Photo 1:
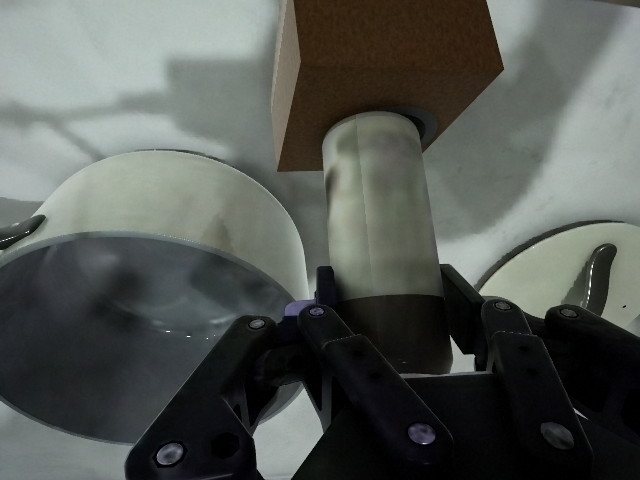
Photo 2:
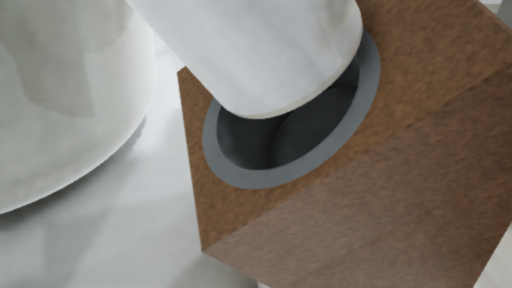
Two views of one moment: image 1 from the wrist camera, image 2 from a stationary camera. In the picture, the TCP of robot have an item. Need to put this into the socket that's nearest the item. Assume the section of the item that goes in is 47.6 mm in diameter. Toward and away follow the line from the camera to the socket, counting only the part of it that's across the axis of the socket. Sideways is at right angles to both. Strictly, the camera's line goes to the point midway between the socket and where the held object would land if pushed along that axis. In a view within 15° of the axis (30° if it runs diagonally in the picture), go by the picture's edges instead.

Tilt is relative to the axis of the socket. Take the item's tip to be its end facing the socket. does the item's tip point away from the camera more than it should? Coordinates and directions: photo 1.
yes
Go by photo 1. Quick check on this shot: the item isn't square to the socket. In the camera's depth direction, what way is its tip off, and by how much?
Away from the camera, 5°
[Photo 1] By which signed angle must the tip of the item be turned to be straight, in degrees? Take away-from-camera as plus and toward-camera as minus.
-5°
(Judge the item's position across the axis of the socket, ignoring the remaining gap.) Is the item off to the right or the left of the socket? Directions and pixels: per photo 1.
It's off to the left.
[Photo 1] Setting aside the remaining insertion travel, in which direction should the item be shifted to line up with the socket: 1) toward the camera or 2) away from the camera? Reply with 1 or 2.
2
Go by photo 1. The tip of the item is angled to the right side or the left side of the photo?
It is angled to the right side.
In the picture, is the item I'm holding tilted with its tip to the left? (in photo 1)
No
